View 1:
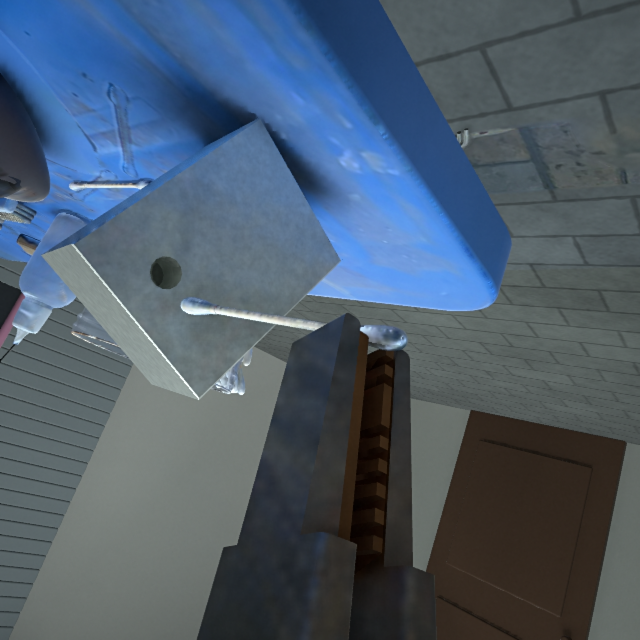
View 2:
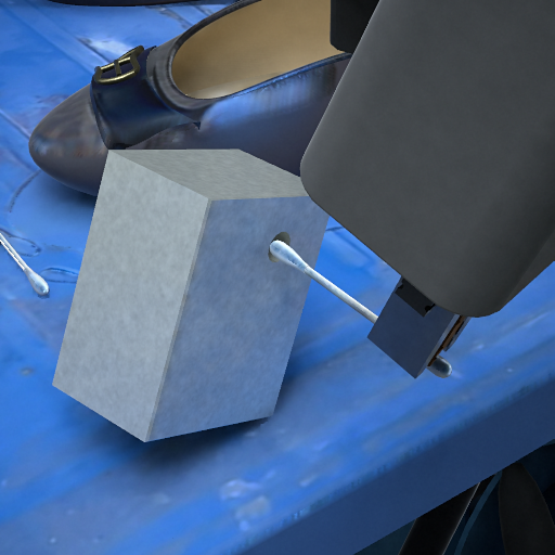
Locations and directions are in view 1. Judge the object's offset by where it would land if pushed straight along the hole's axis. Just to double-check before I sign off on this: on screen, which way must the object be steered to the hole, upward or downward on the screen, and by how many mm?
Upward, 8.8 mm
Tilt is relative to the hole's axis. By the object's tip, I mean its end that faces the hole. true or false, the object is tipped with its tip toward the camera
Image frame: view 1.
true
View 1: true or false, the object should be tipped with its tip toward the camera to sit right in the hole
false
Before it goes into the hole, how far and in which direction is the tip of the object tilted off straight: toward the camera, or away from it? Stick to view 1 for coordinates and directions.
9° toward the camera
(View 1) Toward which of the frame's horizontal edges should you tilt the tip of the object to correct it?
Toward the bottom edge
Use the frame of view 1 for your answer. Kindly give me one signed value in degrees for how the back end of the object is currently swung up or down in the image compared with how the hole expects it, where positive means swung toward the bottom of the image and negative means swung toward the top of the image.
+6°
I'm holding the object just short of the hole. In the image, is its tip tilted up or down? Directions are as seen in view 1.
Up
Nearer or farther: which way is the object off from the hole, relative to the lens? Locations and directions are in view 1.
Farther
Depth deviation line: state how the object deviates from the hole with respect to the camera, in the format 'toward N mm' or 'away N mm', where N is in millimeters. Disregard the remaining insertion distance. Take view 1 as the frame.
away 2.7 mm
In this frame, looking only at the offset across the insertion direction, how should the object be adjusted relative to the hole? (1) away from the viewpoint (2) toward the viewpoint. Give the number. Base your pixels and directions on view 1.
2
